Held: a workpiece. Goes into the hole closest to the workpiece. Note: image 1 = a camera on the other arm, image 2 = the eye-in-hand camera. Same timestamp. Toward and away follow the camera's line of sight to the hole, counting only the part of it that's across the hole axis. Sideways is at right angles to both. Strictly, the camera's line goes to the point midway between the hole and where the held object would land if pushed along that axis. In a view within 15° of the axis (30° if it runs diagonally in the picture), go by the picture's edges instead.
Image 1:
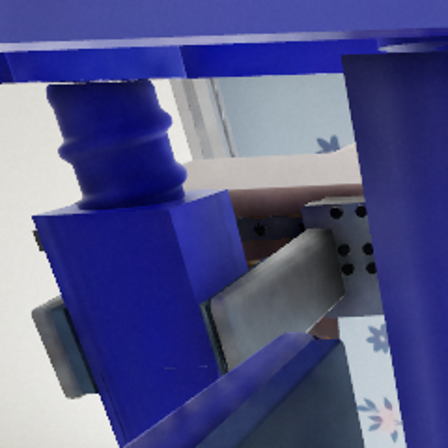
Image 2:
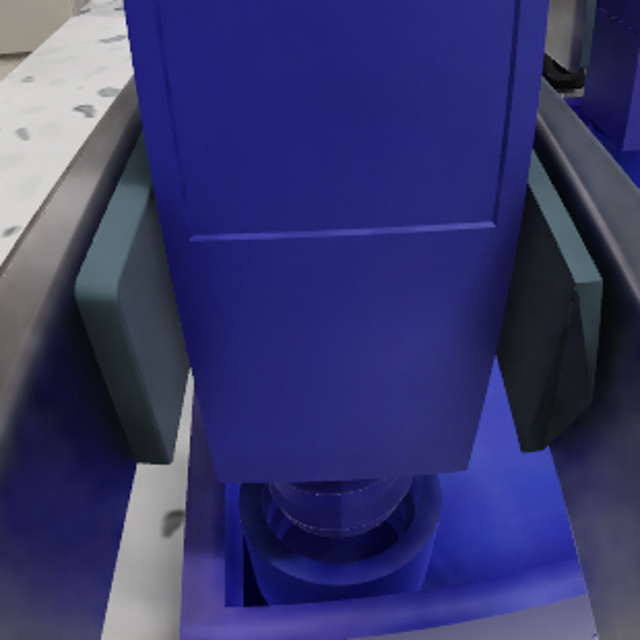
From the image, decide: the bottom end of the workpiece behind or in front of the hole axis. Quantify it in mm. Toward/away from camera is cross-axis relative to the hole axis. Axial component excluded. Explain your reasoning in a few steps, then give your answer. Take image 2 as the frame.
Image 2: leading end at [337, 485], hole at [340, 495]
Image 1: leading end at [99, 82], hole at [105, 80]
Let g be the gap along the axis, d the offset away from image 2's camera, and s the offset to the right in image 2
s ≈ -0.3 mm
In image 2 it looks 1.7 mm out along the axis: 0.51 g + 0.86 d = 1.7
In image 1 it looks 0.4 mm out along the axis: 1.0 g - 0.01 d = 0.4
Solving: g = 0.4 mm, d = 1.7 mm
=> behind, 1.7 mm
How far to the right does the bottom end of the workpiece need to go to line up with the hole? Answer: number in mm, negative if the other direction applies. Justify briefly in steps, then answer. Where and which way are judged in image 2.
Leading end at [337, 485], hole at [340, 495]
Gap along the axis ≈ 0.5 mm
Pushed straight in, it lands at [337, 486]
Its miss has a component of 2.1 px to the left
Scale that way ≈ 6.22 px/mm
Offset = 2.1 / 6.22 = 0.3 mm
=> 0.3
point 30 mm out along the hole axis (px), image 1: [146, 217]
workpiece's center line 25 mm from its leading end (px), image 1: [136, 199]
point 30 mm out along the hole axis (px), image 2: [338, 377]
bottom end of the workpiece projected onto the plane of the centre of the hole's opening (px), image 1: [99, 80]
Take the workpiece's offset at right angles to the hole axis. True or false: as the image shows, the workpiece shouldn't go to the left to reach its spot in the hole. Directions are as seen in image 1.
True
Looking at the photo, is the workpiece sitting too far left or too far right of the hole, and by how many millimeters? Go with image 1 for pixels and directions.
Too far left, 1.1 mm
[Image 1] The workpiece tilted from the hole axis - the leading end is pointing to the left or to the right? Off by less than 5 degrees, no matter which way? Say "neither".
neither
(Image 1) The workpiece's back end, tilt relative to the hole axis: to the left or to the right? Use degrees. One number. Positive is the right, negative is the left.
1
